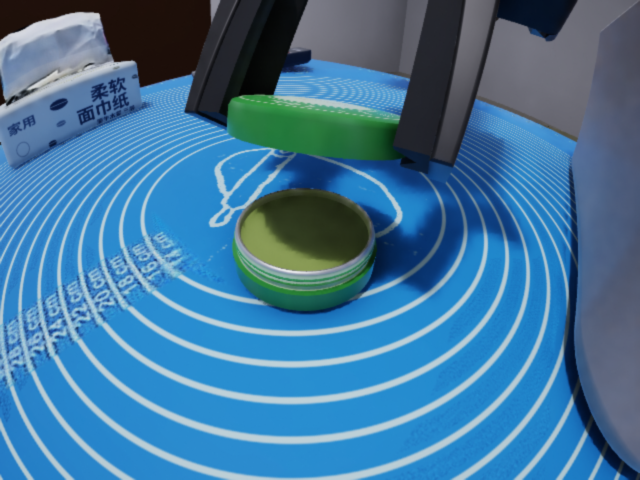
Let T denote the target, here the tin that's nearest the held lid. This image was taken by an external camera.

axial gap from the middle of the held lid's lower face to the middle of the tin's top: 25.3 mm
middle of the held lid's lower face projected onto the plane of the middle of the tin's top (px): (313, 215)
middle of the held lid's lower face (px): (317, 135)
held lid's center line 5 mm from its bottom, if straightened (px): (318, 117)

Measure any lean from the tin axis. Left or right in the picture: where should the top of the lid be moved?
Left
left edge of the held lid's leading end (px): (229, 127)
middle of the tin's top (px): (305, 222)
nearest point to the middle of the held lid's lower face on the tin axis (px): (307, 141)

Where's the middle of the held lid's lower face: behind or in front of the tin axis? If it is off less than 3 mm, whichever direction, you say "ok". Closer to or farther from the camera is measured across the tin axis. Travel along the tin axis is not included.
behind

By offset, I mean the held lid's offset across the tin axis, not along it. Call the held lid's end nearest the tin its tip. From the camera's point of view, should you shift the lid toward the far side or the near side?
The near side

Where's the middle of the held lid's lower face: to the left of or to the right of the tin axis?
right

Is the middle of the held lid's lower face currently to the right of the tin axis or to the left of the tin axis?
right

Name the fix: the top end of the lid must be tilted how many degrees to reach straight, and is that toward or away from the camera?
11 degrees toward the camera
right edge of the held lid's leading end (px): (403, 149)
